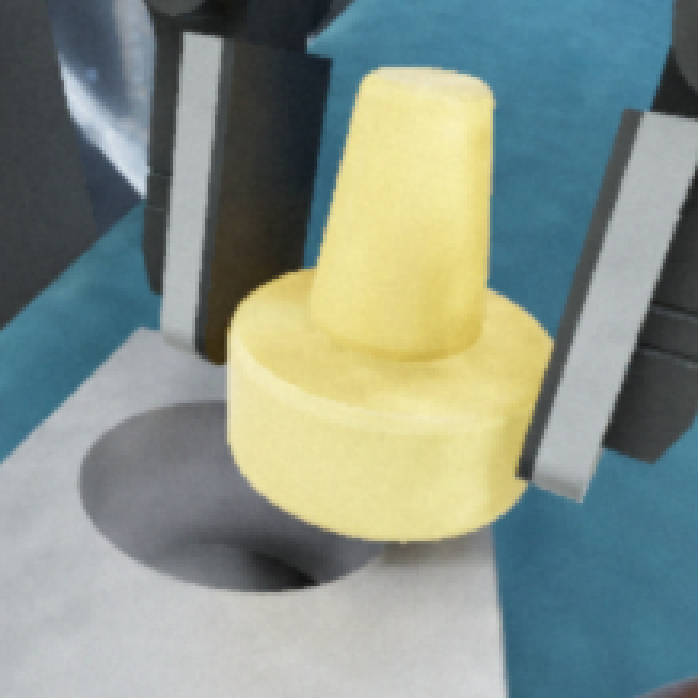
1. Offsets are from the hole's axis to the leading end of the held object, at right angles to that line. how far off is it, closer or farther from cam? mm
farther, 5.8 mm

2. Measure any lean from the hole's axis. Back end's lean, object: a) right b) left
b

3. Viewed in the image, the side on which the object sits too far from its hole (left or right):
Right

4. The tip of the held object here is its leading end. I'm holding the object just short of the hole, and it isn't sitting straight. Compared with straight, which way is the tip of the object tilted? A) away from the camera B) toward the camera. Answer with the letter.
A
